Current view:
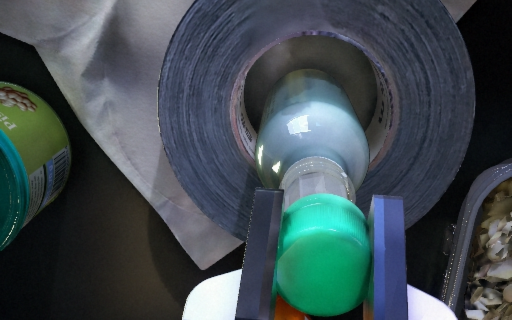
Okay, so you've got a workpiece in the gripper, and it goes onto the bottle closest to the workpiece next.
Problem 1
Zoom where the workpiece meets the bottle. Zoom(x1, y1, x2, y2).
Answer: zoom(230, 140, 410, 320)
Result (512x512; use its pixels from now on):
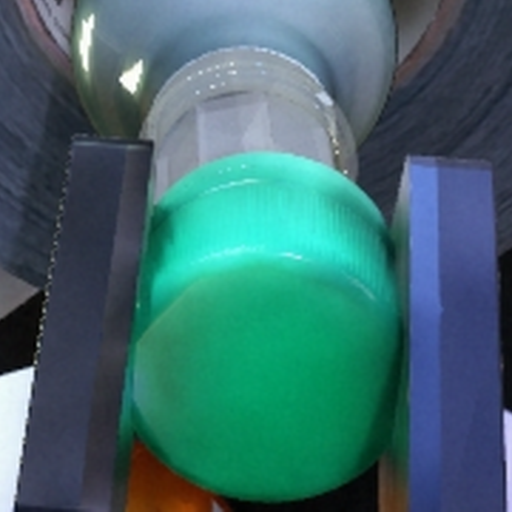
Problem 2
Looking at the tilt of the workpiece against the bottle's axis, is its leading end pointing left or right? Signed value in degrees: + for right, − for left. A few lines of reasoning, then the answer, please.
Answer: Leading end at x=265, y=270
20 mm back along its center line: x=263, y=380
If it were straight, that would be at x=277, y=369
The difference has a component of 14.8 px left
At about 11.73 px/mm, that's 14.8 / 11.73 = 1.3 mm
Its tail end leans asin(1.3 / 20) = 4° that way, so its leading end points right
Answer: 4
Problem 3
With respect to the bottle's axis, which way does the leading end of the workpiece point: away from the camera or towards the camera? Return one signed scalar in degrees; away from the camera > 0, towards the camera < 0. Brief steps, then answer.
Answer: Leading end at x=265, y=270
20 mm back along its center line: x=263, y=380
If it were straight, that would be at x=277, y=369
The difference has a component of 9.4 px away from the camera
At about 10.46 px/mm, that's 9.4 / 10.46 = 0.9 mm
Its tail end leans asin(0.9 / 20) = 3° that way, so its leading end points towards the camera
Answer: -3
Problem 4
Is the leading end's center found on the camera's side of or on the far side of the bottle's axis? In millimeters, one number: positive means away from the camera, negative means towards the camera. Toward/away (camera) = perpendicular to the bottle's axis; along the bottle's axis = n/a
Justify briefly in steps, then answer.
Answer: Leading end at x=265, y=270, bottle at x=253, y=234
Gap along the axis ≈ 13.3 mm
Pushed straight on, it lands at x=258, y=216
Its miss has a component of 18.0 px towards the camera
Scale that way ≈ 8.77 px/mm
Offset = 18.0 / 8.77 = 2.1 mm
Answer: -2.1
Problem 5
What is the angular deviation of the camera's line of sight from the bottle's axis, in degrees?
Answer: 24
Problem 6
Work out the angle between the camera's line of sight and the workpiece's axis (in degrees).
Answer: 28
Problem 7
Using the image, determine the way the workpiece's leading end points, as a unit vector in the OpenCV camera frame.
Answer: [0.12, -0.35, 0.93]
